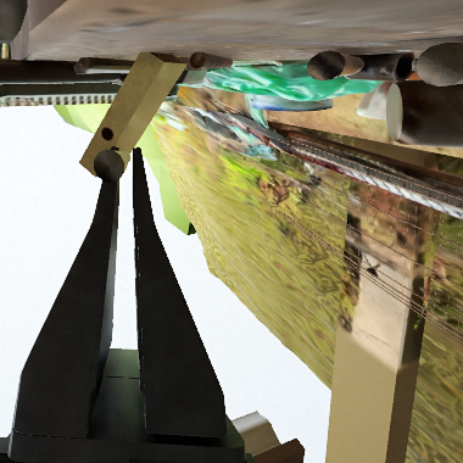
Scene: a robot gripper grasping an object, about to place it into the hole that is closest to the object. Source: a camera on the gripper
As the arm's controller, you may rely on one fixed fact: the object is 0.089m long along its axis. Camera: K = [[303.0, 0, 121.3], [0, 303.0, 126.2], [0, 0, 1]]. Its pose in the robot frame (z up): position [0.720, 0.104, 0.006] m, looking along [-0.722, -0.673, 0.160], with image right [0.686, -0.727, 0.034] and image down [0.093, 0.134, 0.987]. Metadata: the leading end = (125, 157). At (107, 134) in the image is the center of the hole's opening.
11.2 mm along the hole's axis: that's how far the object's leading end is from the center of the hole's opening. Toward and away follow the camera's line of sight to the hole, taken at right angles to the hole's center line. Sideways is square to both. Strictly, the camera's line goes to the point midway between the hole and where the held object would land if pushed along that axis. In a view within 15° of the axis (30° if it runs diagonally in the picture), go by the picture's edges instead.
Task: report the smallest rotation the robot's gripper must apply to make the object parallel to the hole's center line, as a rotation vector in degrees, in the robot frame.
[14, -5, 24]
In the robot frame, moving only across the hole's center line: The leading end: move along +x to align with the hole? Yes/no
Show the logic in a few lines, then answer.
Move down in the image ≈ -14.2 mm, along [0.40, -0.15, 0.90]
Move farther from the camera ≈ 10.1 mm, along [-0.85, 0.31, 0.43]
x: -14.2 × 0.4 + 10.1 × -0.85 = -14.3 mm
Answer: no
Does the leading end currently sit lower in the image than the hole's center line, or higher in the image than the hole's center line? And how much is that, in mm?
14.2 mm lower
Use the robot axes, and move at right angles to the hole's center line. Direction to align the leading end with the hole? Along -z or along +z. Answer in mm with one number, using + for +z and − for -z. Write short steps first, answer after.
Move down in the image ≈ -14.2 mm, along [0.40, -0.15, 0.90]
Move farther from the camera ≈ 10.1 mm, along [-0.85, 0.31, 0.43]
z: -14.2 × 0.9 + 10.1 × 0.43 = -8.4 mm
Answer: -8.4
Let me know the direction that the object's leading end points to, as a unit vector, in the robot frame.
[-0.68, -0.69, 0.25]
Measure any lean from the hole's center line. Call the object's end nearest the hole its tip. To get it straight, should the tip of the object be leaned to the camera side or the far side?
Lean it 28° to the camera side.
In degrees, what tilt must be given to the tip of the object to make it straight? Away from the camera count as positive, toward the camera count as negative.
-28°
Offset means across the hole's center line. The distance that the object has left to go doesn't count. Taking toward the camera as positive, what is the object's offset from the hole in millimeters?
10.1 mm
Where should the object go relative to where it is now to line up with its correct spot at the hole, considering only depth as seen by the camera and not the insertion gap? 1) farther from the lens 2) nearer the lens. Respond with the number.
1
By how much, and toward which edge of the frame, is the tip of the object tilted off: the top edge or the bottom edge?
3° toward the bottom edge
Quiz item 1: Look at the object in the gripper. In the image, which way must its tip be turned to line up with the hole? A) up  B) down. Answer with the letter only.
A
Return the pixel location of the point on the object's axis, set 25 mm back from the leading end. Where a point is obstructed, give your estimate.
(122, 158)
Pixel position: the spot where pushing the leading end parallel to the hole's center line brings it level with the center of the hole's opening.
(134, 152)
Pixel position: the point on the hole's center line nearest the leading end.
(96, 138)
